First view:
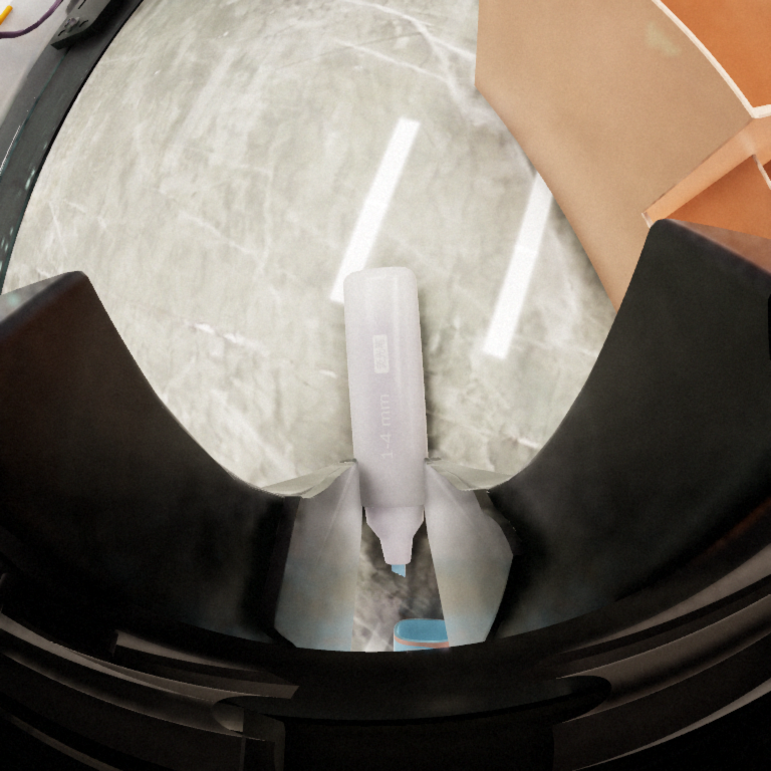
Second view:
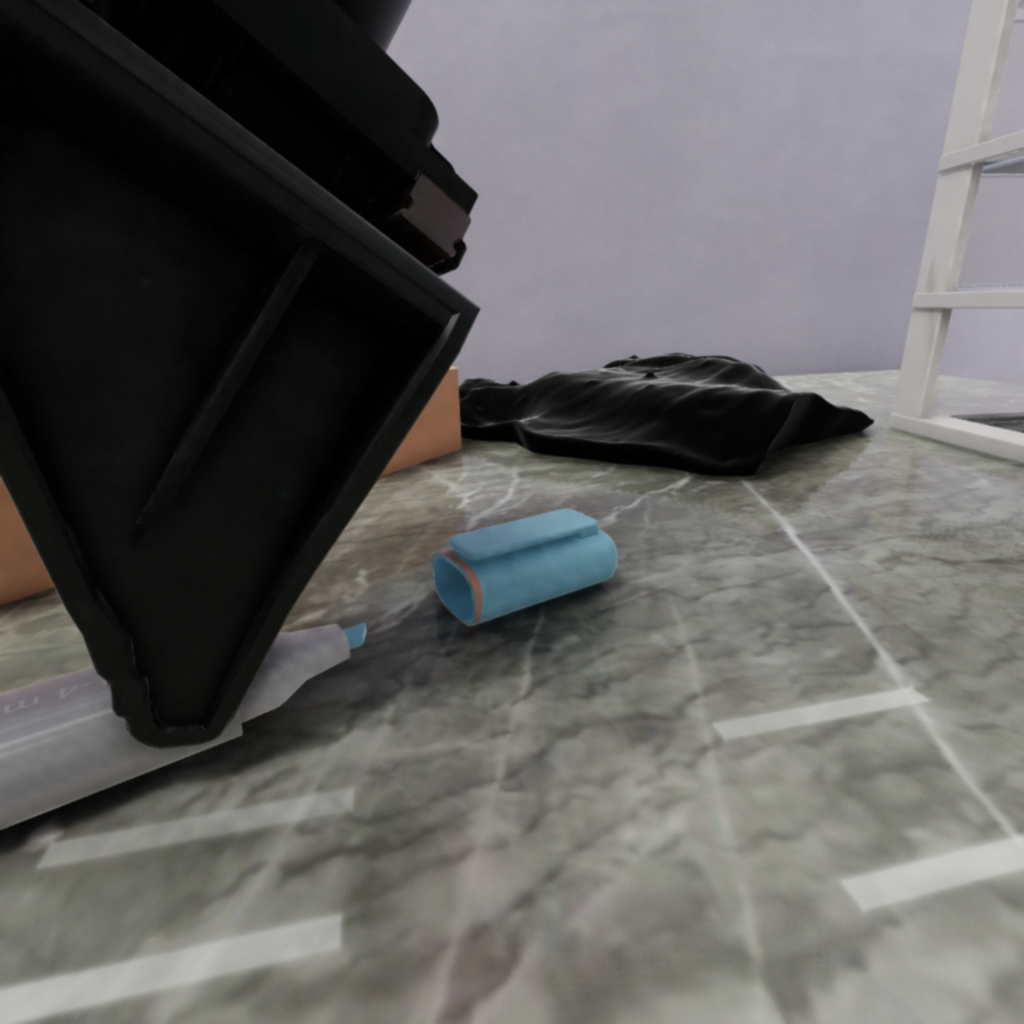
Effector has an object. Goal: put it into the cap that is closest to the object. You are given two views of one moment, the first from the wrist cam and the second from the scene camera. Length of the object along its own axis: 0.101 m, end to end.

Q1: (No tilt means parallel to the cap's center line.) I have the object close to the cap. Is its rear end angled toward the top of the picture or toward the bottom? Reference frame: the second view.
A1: Bottom
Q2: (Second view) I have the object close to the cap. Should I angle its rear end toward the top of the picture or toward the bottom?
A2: Top
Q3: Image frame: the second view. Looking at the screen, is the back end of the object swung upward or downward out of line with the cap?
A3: downward
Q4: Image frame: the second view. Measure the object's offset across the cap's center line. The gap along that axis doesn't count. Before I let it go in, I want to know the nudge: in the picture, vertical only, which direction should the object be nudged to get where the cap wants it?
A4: Up
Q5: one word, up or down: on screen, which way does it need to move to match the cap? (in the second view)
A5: up
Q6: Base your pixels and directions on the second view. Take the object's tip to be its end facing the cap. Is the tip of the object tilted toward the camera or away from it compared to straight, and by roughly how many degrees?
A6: Away from the camera, 3°
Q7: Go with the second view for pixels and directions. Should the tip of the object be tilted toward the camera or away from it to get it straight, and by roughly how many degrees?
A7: Toward the camera, 3°
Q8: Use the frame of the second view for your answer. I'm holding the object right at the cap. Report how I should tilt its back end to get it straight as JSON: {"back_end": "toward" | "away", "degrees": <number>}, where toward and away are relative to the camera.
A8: {"back_end": "away", "degrees": 3}
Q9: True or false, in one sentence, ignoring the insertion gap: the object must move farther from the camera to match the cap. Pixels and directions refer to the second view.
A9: True, it must move farther from the camera.
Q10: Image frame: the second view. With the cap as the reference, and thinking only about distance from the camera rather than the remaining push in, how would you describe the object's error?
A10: Closer to the camera than the target
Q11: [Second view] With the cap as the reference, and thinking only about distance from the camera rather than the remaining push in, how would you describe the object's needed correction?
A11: Further from the camera
